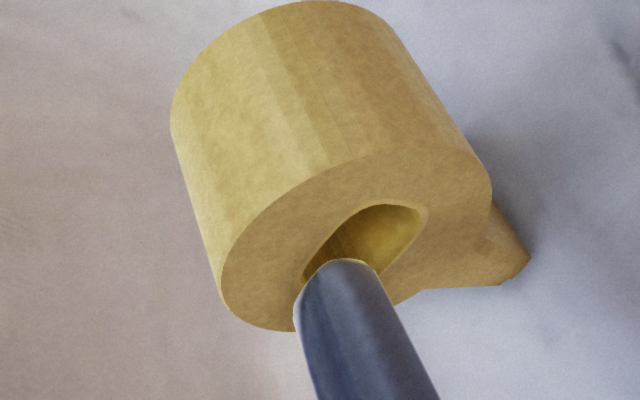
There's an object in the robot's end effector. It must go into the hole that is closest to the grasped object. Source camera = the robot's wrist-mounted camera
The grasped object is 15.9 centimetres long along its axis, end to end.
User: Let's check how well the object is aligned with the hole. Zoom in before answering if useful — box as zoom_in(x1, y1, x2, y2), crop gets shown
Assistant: zoom_in(170, 40, 530, 400)
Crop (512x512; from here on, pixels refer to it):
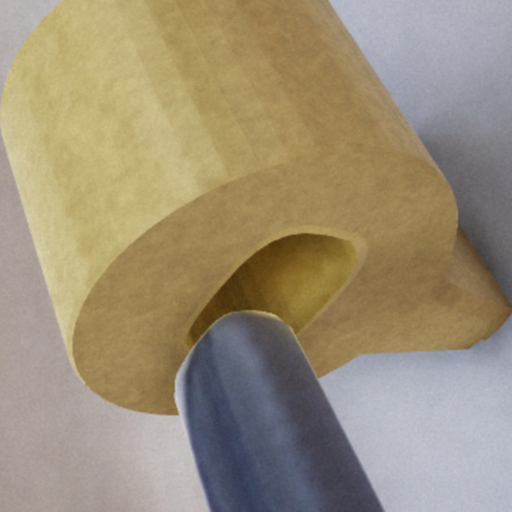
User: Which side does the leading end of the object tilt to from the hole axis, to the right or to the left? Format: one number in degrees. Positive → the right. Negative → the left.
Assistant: 0
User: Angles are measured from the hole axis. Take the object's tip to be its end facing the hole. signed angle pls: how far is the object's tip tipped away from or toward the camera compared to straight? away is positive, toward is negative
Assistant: +4°
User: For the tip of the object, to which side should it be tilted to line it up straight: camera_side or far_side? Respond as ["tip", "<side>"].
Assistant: ["tip", "camera_side"]
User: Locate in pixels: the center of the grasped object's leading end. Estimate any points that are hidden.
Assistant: (221, 336)
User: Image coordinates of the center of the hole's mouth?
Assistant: (271, 300)
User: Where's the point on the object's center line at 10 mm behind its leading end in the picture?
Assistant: (259, 430)
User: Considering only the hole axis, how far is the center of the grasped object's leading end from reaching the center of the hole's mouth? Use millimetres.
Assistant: 1.5 mm
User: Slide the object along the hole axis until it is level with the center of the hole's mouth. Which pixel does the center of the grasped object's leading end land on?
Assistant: (215, 323)
